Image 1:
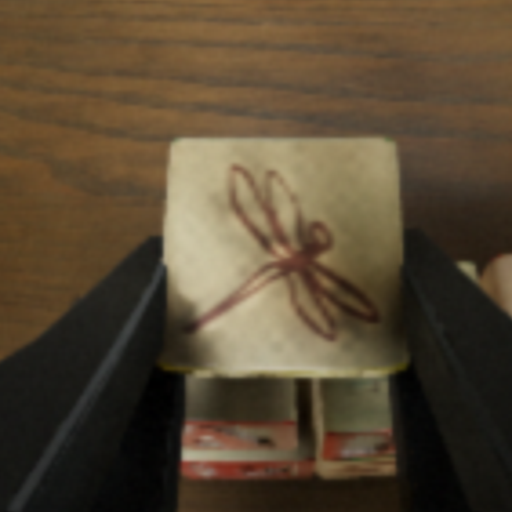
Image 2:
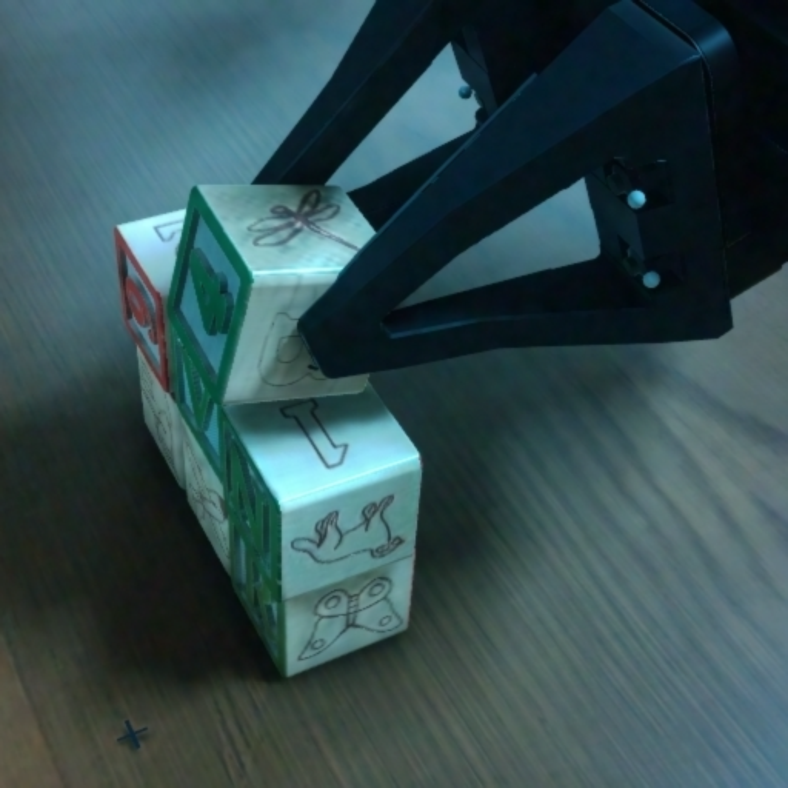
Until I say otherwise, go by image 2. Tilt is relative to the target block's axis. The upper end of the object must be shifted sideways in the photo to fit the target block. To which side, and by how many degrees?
Left, 13°
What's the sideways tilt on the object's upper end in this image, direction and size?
Right, 13°
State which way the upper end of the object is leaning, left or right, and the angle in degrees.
Right, 13 degrees
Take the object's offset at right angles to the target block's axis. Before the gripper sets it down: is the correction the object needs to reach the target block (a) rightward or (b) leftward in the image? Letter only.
a
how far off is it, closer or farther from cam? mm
farther, 11 mm
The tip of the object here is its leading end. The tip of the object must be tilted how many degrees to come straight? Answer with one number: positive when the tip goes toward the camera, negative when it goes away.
-5°
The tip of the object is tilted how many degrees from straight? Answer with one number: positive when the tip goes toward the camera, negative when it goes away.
+5°
